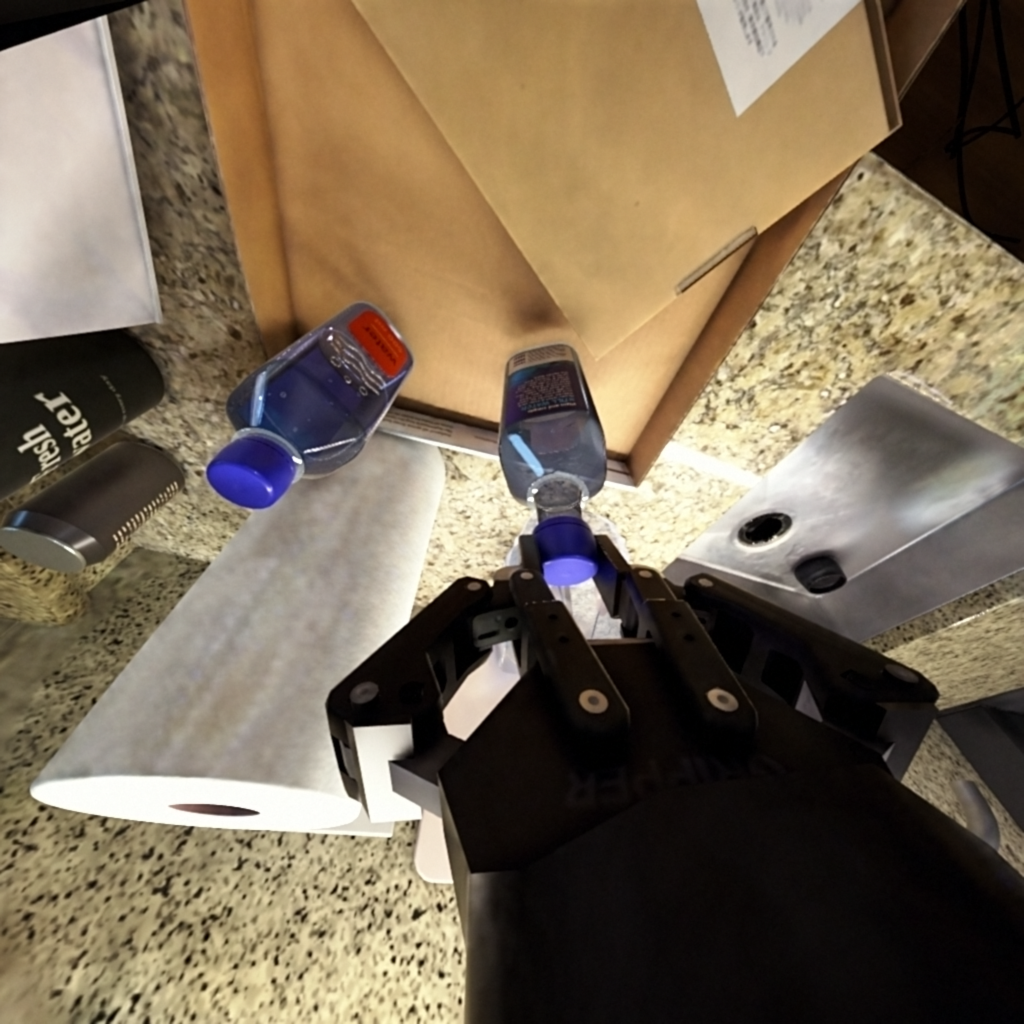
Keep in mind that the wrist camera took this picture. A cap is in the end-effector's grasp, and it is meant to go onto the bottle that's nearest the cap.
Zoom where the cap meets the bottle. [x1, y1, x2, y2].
[510, 460, 630, 580]
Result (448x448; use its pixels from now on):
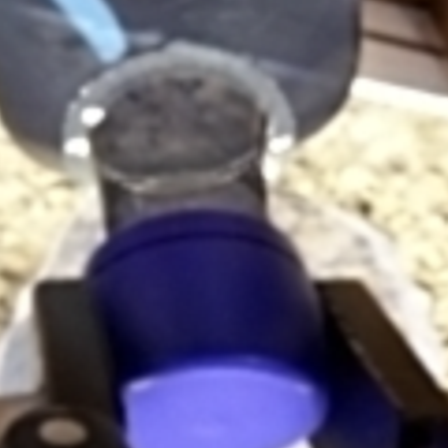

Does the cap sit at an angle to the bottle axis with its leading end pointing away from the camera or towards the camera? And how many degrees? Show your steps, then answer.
If it were straight, the cap would be seen about 47° from end-on
It's seen about 56° from end-on
Its back end leans 56 - 47 = 9° away from the camera, so its leading end points towards the camera
So: 9 deg towards

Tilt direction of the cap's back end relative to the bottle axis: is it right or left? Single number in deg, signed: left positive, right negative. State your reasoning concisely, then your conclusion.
Leading end at x=190, y=273
20 mm back along its center line: x=207, y=410
If it were straight, that would be at x=204, y=396
The difference has a component of 1.1 px right
At about 8.45 px/mm, that's 1.1 / 8.45 = 0.1 mm
Its back end leans asin(0.1 / 20) = 0° that way
So: 0
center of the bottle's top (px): x=187, y=236
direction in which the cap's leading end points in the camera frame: [-0.01, -0.78, 0.62]
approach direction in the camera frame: [0.02, -0.68, 0.73]

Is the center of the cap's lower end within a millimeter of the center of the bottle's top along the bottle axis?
no
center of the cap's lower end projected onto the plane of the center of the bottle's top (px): x=186, y=236
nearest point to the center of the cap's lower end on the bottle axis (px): x=192, y=274
